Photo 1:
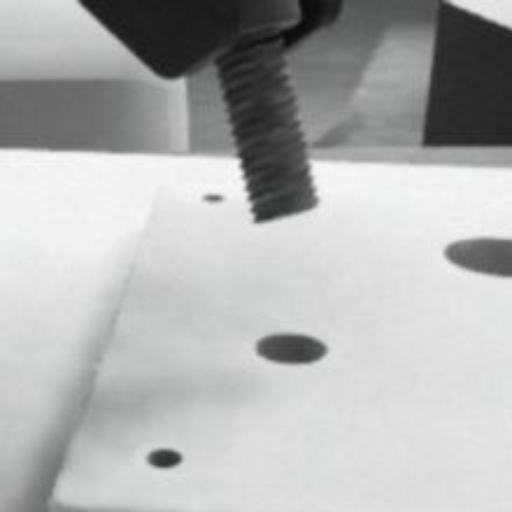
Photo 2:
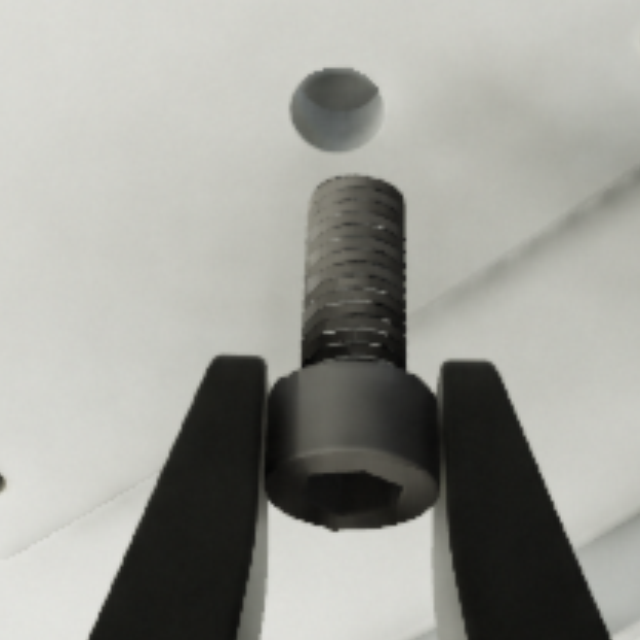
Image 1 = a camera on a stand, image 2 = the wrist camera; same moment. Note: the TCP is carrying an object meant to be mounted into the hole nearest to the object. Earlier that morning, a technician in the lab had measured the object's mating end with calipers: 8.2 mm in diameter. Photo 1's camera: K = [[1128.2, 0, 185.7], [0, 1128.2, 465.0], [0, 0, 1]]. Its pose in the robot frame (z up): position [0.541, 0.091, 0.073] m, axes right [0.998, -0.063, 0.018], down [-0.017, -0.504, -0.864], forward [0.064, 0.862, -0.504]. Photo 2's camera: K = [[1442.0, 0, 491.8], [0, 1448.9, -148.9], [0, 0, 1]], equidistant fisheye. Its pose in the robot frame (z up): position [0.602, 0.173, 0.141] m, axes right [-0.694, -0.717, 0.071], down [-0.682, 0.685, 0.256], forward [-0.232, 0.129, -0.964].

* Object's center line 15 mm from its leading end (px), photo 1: (256, 82)
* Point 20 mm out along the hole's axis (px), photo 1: (302, 189)
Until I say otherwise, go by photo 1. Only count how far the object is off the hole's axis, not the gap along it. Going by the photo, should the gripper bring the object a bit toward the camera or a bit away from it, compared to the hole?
A bit away from the camera, 1.5 mm.
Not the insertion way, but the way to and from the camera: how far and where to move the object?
1.5 mm farther from the camera
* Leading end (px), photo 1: (287, 214)
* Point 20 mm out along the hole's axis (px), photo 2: (331, 212)
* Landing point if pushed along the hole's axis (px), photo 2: (359, 114)
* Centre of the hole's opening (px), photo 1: (291, 347)
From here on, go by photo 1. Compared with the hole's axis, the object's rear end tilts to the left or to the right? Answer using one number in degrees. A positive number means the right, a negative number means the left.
-17
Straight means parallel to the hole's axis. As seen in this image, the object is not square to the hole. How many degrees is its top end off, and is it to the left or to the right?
17 degrees, to the left
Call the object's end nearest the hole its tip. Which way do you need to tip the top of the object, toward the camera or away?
toward
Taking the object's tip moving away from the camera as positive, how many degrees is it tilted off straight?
-14°
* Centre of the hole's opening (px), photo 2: (337, 111)
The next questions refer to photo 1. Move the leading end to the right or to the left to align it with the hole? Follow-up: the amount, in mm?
1.5 mm right
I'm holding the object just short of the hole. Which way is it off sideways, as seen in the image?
Left.
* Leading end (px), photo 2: (356, 201)
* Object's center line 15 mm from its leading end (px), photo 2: (353, 348)
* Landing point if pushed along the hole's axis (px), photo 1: (278, 352)
